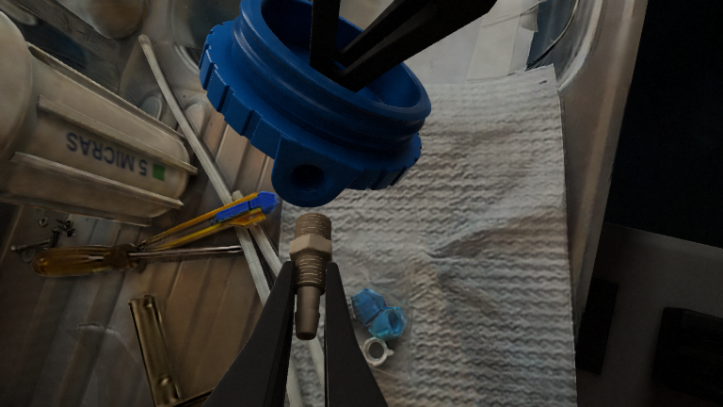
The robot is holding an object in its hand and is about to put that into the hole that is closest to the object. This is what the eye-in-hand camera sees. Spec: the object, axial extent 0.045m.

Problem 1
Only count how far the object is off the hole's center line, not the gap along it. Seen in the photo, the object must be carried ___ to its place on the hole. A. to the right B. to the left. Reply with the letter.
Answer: B
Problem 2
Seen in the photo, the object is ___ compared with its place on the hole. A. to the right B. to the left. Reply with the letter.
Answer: A
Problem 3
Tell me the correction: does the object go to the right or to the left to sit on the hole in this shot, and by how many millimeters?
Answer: To the left, 3.3 millimeters
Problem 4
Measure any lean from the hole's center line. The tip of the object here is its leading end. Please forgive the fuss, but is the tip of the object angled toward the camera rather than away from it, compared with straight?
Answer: Yes
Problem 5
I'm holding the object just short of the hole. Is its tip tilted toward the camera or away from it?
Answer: Toward the camera.
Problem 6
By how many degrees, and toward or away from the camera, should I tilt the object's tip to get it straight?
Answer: 8 degrees, away from the camera.
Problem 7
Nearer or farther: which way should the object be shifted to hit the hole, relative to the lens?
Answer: Nearer
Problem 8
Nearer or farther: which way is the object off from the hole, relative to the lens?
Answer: Farther
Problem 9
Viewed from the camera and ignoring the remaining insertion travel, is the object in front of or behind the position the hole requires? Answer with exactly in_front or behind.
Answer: behind
